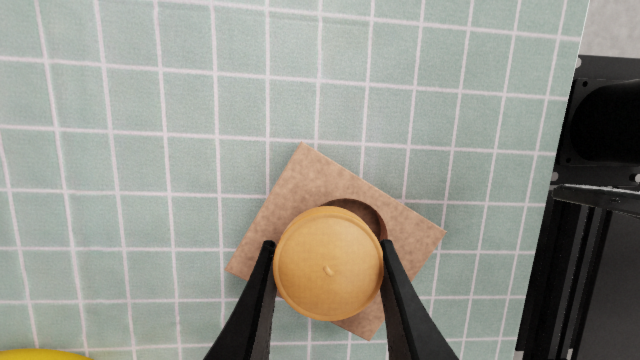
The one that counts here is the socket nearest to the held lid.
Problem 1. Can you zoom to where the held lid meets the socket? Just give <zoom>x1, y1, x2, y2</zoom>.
<zoom>200, 130, 430, 360</zoom>
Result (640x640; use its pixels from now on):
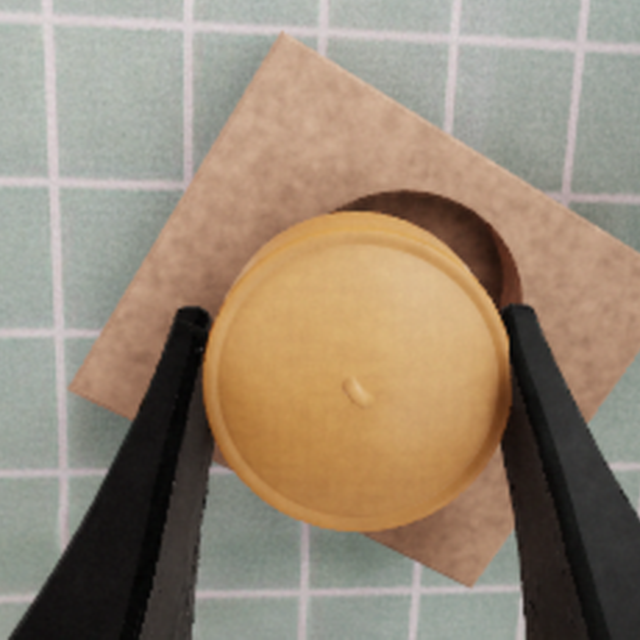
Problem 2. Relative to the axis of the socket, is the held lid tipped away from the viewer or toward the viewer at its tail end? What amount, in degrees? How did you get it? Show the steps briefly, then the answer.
Leading end at [354, 346]
20 mm back along its center line: [358, 388]
If it were straight, that would be at [366, 398]
The difference has a component of 10.9 px toward the viewer
At about 4.75 px/mm, that's 10.9 / 4.75 = 2.3 mm
Its tail end leans asin(2.3 / 20) = 7° that way, so its leading end points away from the viewer
Answer: toward, 7°
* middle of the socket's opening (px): [400, 312]
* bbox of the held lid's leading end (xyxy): [219, 212, 490, 477]
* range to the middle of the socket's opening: 15.7 cm
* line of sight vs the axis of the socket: 27°
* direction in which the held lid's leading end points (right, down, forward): [0.00, -0.06, 1.00]
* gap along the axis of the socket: 14.6 mm
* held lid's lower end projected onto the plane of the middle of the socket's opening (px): [348, 317]
